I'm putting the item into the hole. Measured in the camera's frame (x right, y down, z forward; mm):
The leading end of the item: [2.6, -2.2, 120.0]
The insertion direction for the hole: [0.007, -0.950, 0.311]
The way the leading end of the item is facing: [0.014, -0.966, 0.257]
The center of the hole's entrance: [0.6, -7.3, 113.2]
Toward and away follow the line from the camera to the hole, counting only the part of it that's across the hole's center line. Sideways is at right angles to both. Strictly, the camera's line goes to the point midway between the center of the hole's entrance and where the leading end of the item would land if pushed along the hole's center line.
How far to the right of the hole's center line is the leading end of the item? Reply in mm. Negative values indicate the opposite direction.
2.0
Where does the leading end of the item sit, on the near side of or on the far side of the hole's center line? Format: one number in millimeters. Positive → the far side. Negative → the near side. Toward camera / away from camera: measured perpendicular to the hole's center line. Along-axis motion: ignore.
8.1
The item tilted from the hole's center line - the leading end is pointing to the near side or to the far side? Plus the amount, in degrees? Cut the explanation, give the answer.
Near side, 3 degrees
